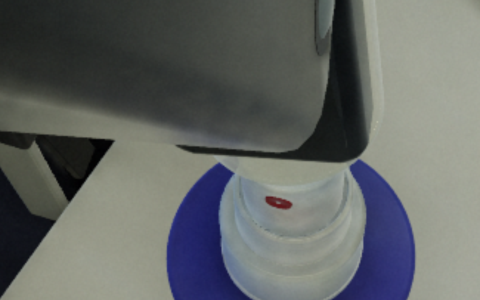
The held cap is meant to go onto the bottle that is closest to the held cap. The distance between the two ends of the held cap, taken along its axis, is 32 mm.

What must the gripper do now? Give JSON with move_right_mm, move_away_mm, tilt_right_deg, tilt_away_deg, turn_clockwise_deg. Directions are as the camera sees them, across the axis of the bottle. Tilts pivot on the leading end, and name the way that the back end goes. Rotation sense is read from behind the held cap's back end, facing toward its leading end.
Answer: {"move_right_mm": 0.2, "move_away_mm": 6.3, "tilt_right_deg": 5, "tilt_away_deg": -7, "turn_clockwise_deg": 0}
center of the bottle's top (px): [292, 142]
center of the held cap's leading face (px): [290, 105]
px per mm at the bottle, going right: 6.4
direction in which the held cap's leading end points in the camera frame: [-0.03, 0.47, 0.88]
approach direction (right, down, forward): [-0.12, 0.36, 0.92]
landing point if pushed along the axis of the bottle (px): [291, 178]
